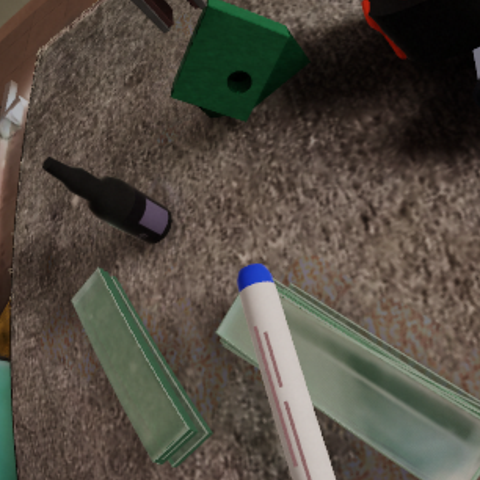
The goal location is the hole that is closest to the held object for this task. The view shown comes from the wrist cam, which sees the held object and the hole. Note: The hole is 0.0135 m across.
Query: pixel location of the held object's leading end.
(250, 265)
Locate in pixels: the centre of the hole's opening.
(239, 82)
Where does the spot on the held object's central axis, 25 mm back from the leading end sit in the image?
(271, 339)
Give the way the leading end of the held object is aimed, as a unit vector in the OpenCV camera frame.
[-0.28, -0.86, 0.42]
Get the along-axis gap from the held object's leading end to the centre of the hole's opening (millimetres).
142
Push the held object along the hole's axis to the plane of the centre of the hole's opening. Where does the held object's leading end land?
(234, 79)
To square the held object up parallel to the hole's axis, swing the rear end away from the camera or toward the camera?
Toward
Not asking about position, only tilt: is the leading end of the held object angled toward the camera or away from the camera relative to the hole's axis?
Toward
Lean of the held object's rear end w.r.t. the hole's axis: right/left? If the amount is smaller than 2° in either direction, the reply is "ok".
Right
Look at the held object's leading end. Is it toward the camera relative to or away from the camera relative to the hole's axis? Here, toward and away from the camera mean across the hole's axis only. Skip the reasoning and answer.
Toward
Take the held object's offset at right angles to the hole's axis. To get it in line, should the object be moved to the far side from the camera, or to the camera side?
To the far side from the camera, 2 mm.
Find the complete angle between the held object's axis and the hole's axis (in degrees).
21
